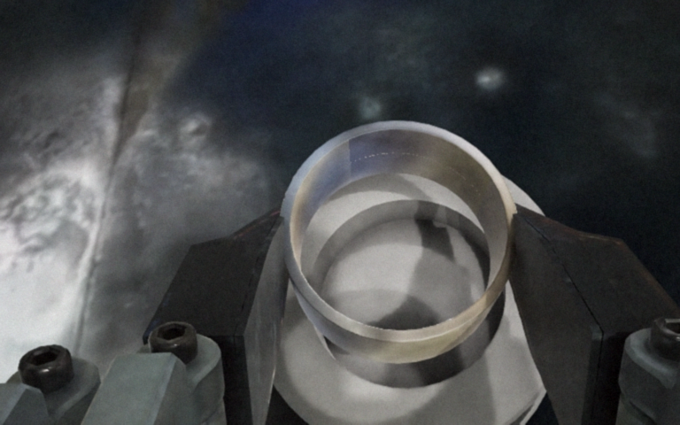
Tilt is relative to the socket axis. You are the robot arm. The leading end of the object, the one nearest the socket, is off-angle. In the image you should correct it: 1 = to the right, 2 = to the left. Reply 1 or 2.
1

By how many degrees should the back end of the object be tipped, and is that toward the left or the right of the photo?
8°, toward the left.

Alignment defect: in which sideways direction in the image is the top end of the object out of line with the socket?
Right

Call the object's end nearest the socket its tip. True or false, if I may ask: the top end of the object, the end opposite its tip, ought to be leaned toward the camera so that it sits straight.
False

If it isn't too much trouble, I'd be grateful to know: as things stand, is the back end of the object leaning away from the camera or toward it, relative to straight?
Toward

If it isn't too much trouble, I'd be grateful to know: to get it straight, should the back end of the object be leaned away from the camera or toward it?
Away
